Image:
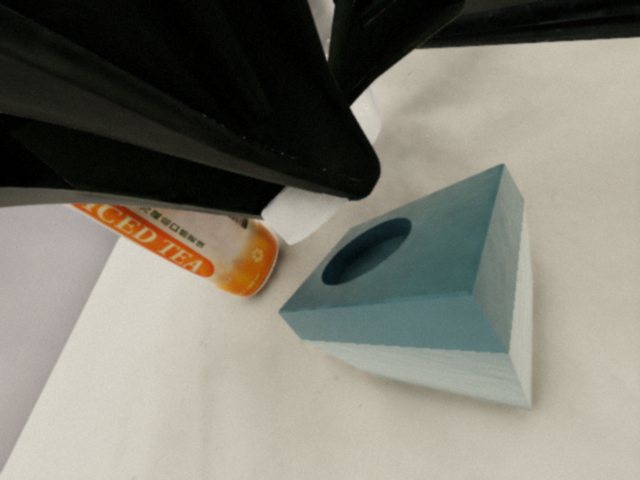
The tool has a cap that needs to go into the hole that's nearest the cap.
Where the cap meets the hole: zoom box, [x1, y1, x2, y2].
[270, 140, 460, 330]
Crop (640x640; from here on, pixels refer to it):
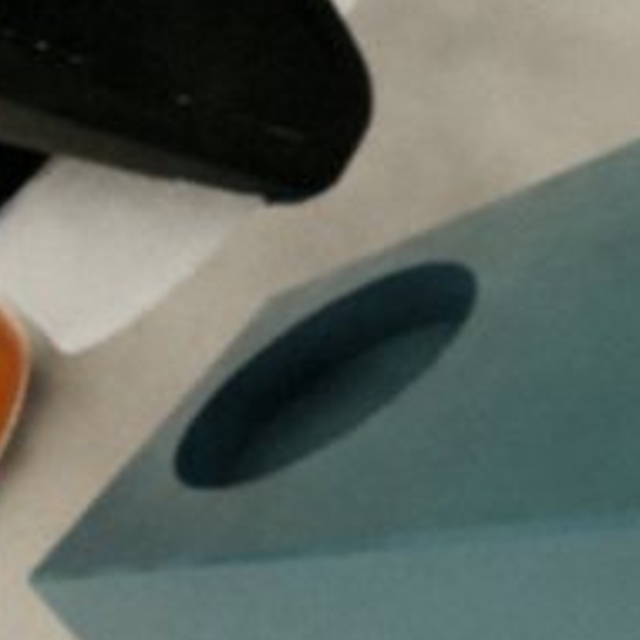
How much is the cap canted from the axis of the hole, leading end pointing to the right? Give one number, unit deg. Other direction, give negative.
6
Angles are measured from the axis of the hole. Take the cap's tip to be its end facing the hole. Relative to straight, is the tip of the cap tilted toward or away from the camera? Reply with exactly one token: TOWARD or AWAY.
AWAY
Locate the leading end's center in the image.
(178, 235)
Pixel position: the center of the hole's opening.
(315, 368)
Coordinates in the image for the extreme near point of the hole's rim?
(360, 424)
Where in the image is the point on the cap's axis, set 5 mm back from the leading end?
(141, 195)
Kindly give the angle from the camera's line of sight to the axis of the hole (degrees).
71
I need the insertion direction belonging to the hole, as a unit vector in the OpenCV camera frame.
[0.59, 0.78, 0.20]
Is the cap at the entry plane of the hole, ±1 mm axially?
no
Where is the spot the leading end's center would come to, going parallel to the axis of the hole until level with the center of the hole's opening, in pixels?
(294, 393)
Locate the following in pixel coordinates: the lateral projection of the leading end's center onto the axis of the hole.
(203, 213)
